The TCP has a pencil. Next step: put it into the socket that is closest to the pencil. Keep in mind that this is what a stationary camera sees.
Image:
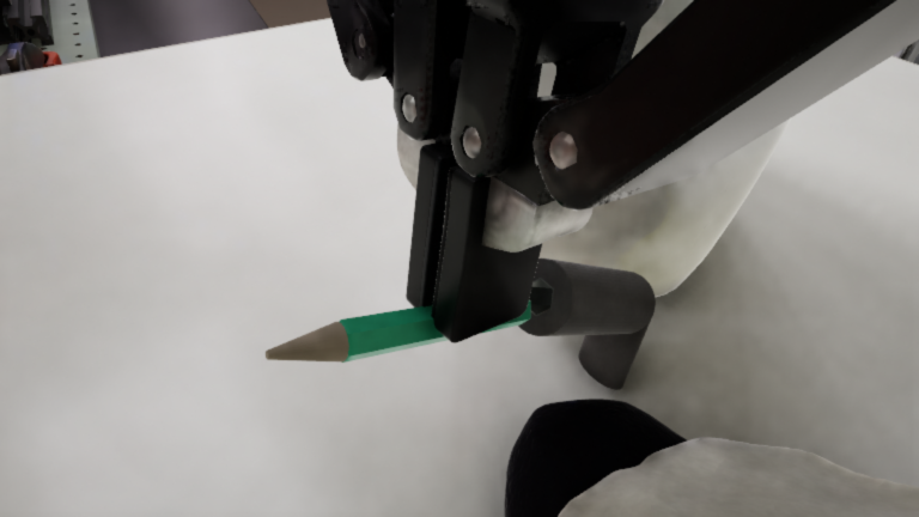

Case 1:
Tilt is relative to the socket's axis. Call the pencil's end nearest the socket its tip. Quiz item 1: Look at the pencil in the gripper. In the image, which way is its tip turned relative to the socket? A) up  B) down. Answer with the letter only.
A

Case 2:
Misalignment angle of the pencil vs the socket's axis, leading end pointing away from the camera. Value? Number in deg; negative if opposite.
-10.8
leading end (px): (520, 307)
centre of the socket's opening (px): (538, 296)
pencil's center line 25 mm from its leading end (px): (437, 323)
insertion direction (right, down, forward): [0.66, 0.08, 0.75]
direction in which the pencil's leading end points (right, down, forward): [0.78, -0.08, 0.62]
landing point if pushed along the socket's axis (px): (539, 308)
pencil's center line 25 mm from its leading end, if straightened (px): (451, 305)
